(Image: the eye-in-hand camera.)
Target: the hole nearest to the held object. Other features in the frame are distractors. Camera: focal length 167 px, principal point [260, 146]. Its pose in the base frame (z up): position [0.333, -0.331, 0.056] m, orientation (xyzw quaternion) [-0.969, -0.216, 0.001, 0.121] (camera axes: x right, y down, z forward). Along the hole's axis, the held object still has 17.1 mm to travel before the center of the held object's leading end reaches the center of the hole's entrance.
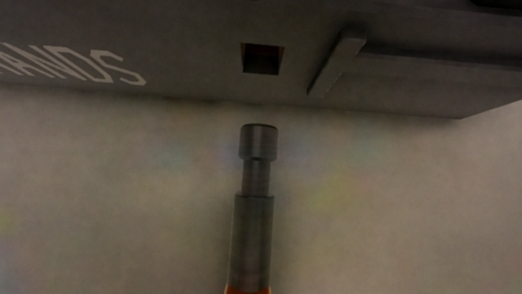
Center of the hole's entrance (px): [261, 60]
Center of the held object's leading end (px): [259, 127]
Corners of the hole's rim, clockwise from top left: [240, 42], [285, 46], [278, 75], [242, 72]
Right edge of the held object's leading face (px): [279, 129]
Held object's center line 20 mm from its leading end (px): [252, 229]
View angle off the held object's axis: 77.9°
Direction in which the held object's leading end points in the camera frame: [0.07, -0.99, 0.10]
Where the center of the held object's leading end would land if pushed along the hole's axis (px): [264, 56]
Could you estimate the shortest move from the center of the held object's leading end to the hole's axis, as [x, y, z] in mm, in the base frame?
[-0.5, -0.2, -1.5]
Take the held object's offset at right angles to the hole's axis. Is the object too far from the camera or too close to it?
Too close to the camera, by 1.5 mm.
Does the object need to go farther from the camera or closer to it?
Farther from the camera, by 1.5 mm.
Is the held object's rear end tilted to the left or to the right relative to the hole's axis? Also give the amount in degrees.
0.4° left
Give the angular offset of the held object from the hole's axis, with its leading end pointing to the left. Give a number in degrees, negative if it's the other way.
-0.4
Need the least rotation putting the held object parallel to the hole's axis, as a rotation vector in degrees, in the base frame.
[-7, -3, 0]
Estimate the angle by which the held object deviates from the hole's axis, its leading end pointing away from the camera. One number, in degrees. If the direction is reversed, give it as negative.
-7.5
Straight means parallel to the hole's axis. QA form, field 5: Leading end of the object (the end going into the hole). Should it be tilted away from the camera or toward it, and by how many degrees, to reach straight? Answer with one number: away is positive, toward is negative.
7.5°
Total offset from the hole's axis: 1.6 mm
